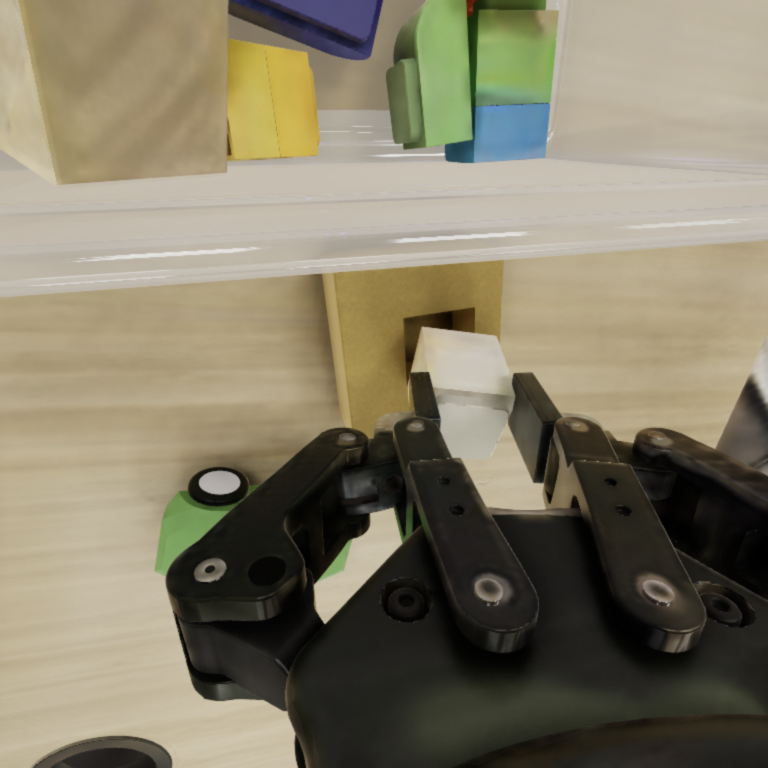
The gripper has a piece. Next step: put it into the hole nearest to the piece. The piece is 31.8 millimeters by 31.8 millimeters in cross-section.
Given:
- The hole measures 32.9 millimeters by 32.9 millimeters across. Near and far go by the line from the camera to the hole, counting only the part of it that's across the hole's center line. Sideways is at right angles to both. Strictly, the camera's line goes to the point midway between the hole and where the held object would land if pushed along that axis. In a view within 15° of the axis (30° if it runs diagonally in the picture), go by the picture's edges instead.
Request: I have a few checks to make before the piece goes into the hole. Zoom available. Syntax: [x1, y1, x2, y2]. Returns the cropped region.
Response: [360, 280, 570, 490]
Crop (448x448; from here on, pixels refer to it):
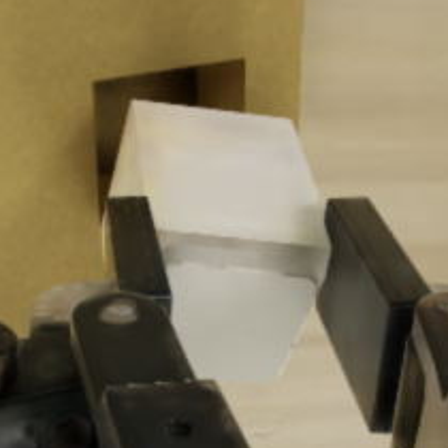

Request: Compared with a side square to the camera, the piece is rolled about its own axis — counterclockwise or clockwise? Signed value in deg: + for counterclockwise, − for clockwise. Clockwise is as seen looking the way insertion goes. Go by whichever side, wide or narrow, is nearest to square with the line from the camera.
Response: -23

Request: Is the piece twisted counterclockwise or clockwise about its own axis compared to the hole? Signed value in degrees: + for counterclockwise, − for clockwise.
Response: -11

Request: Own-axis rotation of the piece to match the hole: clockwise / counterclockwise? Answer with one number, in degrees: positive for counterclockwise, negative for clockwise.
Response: 11

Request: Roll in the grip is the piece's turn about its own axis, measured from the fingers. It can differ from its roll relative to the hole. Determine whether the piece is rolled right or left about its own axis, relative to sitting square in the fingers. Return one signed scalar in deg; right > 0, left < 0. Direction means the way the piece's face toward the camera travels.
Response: 10

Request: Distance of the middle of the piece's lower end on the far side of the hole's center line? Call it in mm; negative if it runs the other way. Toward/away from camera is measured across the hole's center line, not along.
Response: 2.7

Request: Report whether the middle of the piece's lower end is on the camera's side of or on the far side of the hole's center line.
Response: far side

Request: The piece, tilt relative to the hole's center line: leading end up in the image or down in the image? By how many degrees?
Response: 20° up

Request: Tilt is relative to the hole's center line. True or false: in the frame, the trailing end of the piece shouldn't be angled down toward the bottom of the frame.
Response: True

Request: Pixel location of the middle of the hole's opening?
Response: [171, 144]

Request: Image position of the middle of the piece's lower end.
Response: [192, 174]

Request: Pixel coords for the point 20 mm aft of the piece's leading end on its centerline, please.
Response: [205, 238]

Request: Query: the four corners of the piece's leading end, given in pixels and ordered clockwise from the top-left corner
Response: [131, 98], [291, 118], [246, 241], [101, 225]

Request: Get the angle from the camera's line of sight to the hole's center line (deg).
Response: 30

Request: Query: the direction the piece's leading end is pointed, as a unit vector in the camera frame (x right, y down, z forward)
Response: [-0.01, -0.64, 0.77]

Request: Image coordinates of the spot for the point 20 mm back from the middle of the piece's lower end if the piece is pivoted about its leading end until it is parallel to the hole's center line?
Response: [233, 215]

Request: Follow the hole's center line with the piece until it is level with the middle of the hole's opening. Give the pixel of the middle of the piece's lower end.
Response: [174, 156]

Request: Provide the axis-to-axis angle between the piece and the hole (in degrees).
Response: 20

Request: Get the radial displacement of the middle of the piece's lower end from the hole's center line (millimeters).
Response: 3.0
